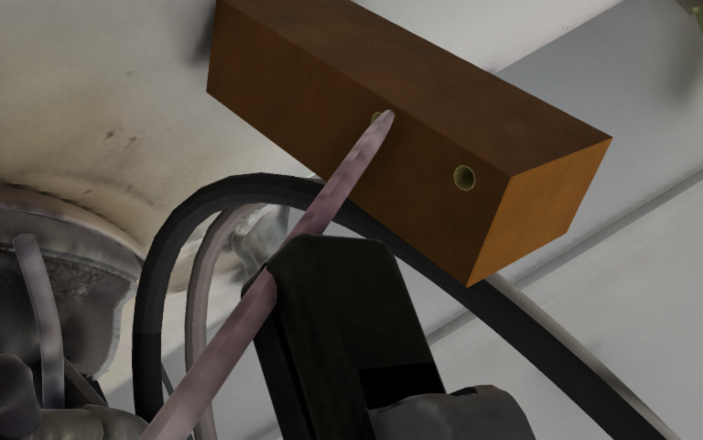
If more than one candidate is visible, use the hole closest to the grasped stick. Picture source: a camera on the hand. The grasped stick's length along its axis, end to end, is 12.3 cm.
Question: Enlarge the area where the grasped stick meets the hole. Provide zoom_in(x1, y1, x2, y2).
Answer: zoom_in(270, 0, 470, 200)
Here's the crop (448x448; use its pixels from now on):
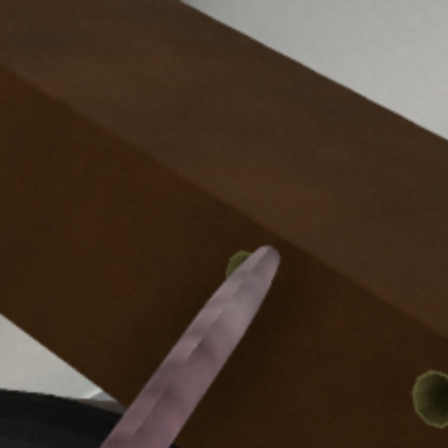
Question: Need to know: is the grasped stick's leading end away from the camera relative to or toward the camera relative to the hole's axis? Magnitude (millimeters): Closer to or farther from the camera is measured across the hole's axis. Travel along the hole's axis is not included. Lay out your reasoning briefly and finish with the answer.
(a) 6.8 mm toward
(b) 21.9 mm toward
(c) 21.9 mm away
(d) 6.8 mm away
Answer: Leading end at (267, 257), hole at (246, 277)
Gap along the axis ≈ 3.6 mm
Pushed straight in, it lands at (291, 252)
Its miss has a component of 49.4 px toward the camera
Scale that way ≈ 7.31 px/mm
Offset = 49.4 / 7.31 = 6.8 mm
Answer: a
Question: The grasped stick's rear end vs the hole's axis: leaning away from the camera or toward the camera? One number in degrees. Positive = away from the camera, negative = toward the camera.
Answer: -21
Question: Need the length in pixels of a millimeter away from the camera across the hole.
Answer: 7.1
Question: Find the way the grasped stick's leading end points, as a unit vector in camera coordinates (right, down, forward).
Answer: [0.32, -0.52, 0.79]
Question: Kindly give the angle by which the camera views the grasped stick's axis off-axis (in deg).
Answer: 28
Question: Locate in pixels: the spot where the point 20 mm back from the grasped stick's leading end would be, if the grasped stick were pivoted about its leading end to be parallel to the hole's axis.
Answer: (119, 290)
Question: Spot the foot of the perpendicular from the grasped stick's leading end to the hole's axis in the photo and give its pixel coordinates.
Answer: (222, 283)
